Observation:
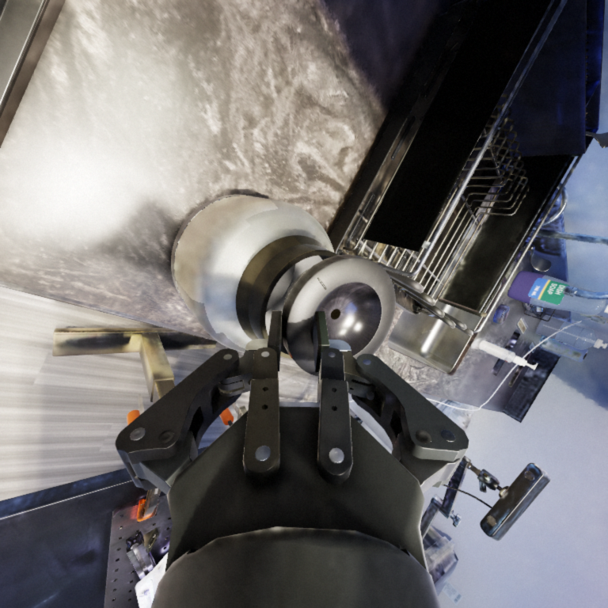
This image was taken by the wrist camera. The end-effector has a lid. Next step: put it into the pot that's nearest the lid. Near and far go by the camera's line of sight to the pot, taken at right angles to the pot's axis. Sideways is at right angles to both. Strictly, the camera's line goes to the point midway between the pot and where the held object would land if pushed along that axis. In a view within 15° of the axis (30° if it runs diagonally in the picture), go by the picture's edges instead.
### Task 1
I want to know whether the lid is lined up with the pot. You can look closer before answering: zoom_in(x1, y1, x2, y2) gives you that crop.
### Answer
zoom_in(210, 210, 420, 420)
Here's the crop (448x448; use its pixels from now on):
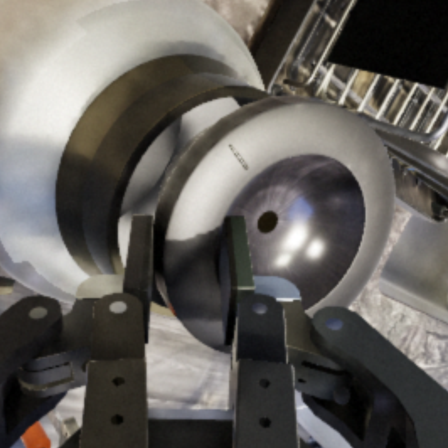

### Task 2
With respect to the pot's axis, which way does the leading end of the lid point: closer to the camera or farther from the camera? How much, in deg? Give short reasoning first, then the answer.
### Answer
Leading end at (232, 198)
30 mm back along its center line: (274, 227)
If it were straight, that would be at (285, 228)
The difference has a component of 8.6 px closer to the camera
At about 1.86 px/mm, that's 8.6 / 1.86 = 4.6 mm
Its tail end leans asin(4.6 / 30) = 9° that way, so its leading end points farther from the camera
Answer: 9° farther

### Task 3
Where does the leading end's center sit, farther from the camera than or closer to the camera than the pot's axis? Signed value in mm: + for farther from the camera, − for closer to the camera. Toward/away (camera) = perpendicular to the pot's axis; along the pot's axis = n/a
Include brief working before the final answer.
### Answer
Leading end at (232, 198), pot at (220, 209)
Gap along the axis ≈ 7.7 mm
Pushed straight in, it lands at (221, 191)
Its miss has a component of 8.0 px closer to the camera
Scale that way ≈ 1.8 px/mm
Offset = 8.0 / 1.8 = 4.4 mm
Answer: -4.4

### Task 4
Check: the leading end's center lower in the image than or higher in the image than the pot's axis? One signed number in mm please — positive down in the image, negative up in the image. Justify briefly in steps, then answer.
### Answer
Leading end at (232, 198), pot at (220, 209)
Gap along the axis ≈ 7.7 mm
Pushed straight in, it lands at (221, 191)
Its miss has a component of 15.6 px up in the image
Scale that way ≈ 2.48 px/mm
Offset = 15.6 / 2.48 = 6.3 mm
Answer: -6.3
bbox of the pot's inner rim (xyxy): [118, 97, 303, 310]
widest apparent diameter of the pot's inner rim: 228 px
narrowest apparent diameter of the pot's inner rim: 166 px
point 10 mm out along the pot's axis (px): (235, 218)
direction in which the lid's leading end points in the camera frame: [-0.44, -0.33, 0.84]
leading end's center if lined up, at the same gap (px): (231, 216)
